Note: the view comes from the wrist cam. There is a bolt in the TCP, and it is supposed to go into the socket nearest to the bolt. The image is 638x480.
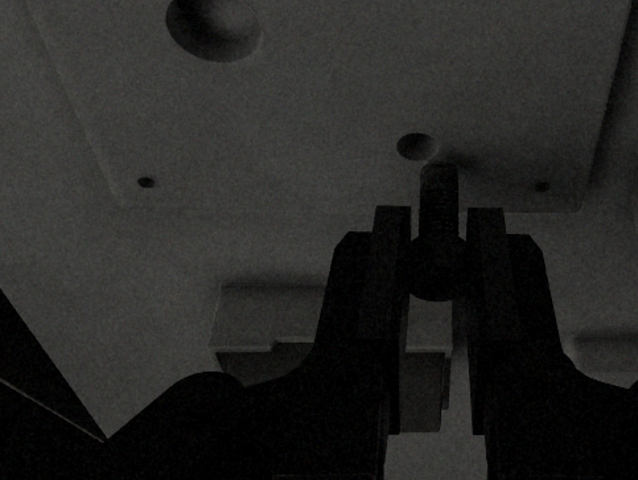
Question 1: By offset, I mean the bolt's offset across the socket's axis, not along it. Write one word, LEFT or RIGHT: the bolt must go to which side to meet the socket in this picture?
LEFT
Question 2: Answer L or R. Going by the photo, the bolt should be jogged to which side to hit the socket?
L
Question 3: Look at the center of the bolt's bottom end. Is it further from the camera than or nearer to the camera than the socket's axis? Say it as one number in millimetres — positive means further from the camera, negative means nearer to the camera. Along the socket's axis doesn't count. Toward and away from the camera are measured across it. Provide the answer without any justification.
3
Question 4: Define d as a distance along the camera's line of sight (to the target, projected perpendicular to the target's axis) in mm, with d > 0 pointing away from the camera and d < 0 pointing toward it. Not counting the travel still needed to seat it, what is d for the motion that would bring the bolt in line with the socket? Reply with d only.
-3
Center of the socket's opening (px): (417, 147)
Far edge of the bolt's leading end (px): (438, 185)
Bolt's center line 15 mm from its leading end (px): (438, 228)
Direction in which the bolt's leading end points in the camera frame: [-0.02, -0.71, 0.71]
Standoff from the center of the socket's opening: 4 mm
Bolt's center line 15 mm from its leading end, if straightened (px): (439, 228)
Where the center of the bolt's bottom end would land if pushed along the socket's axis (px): (439, 157)
